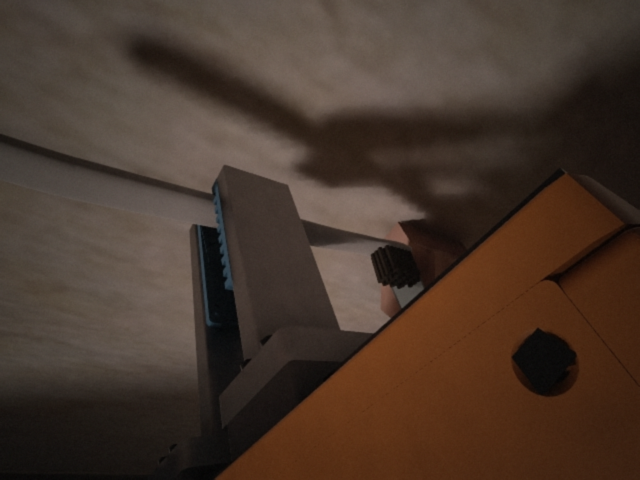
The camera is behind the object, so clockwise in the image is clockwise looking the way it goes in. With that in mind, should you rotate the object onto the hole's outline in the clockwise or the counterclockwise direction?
Rotate it in the counterclockwise direction.
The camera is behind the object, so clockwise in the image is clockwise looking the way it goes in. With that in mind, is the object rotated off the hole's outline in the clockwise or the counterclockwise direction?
It's rotated off in the clockwise direction.
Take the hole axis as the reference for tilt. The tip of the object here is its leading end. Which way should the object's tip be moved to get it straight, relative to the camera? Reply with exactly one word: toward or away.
toward
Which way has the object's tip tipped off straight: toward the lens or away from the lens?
Away from the lens, by 6°.
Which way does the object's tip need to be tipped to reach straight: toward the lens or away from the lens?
Toward the lens, by 6°.
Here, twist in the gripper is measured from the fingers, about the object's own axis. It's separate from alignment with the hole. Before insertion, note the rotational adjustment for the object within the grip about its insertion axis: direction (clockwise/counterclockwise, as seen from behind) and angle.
Counterclockwise, 7°
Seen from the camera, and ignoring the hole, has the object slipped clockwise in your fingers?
Yes
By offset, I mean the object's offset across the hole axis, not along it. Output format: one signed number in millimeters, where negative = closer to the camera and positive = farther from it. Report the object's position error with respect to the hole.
-7
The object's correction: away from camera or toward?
Away from the camera.
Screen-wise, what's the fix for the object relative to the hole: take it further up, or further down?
Take it further down on the screen.
